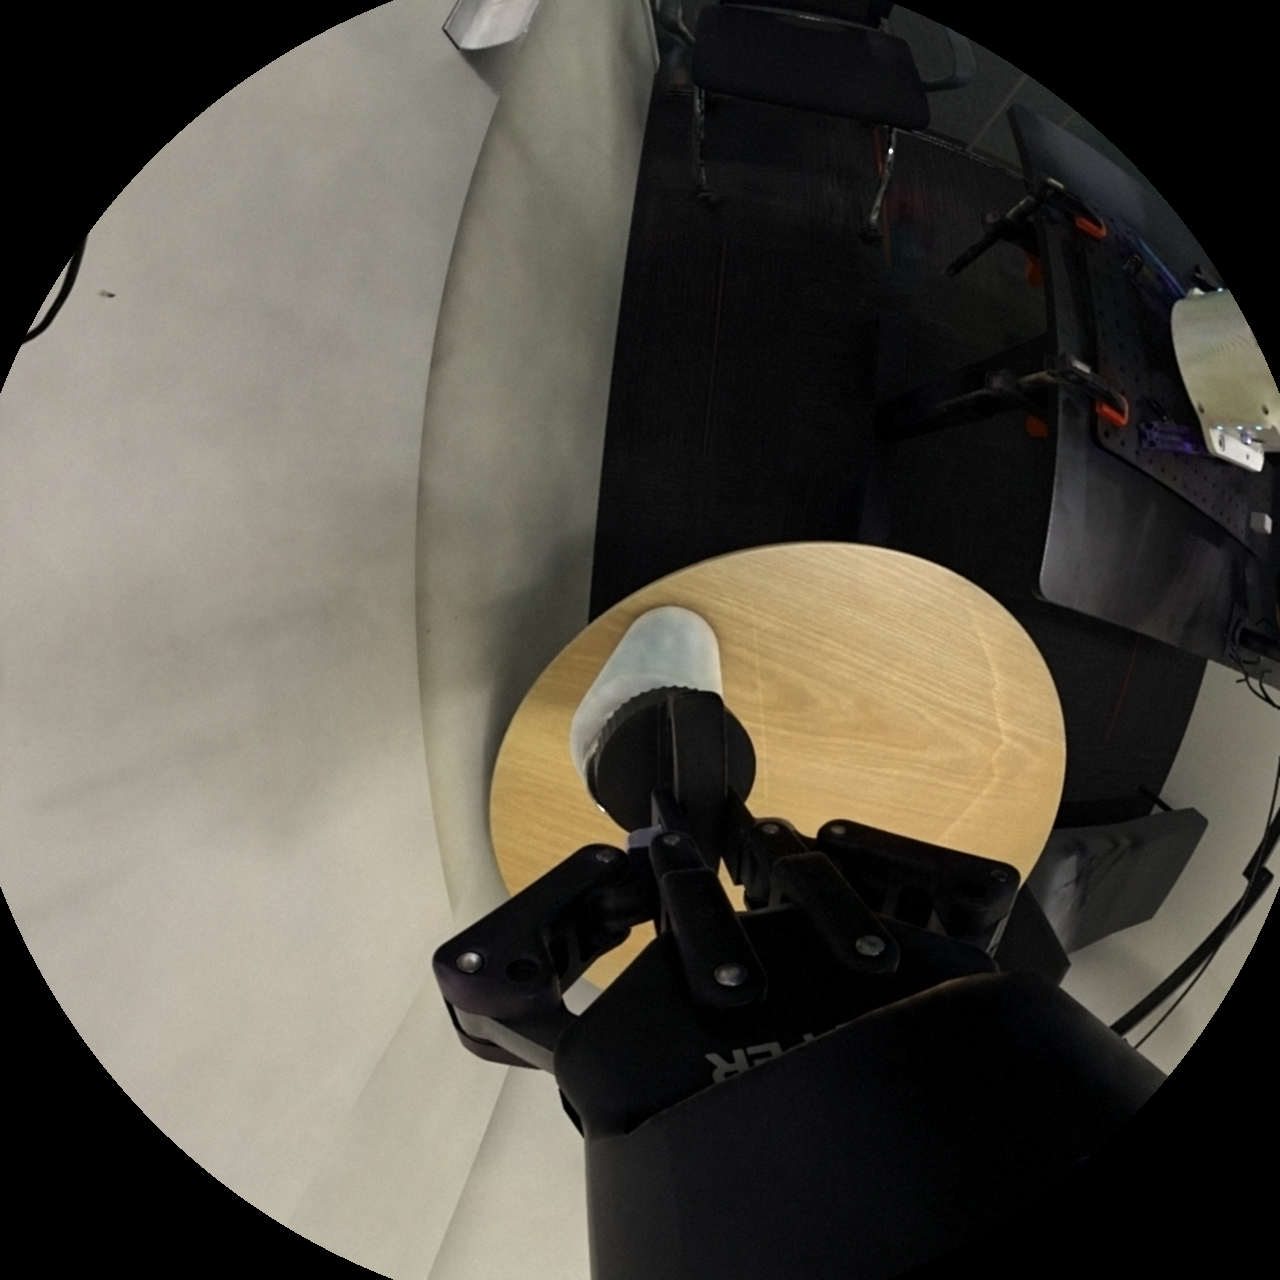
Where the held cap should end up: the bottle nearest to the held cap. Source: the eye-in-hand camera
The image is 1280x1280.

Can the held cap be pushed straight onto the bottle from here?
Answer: No. Tilt the held cap's back end 12.2° to the left and 7.3° away from the viewer, pivoting on its leading end. Move the held cap 12.7 mm to the left and 24.2 mm away from the viewer. Then push it straight on.
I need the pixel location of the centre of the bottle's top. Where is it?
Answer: (638, 782)
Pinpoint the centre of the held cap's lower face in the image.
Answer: (670, 757)
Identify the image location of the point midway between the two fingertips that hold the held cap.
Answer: (691, 809)
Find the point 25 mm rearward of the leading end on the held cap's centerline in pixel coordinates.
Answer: (680, 781)
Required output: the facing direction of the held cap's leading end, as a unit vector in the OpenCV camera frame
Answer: [-0.10, -0.17, 0.98]
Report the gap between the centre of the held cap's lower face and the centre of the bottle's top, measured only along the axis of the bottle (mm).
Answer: 11.3
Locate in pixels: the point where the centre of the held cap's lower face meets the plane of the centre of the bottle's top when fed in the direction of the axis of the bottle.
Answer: (672, 746)
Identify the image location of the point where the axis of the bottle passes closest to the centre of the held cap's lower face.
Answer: (635, 794)
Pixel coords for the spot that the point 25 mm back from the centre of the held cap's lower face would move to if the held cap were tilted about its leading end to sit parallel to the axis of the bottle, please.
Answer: (666, 786)
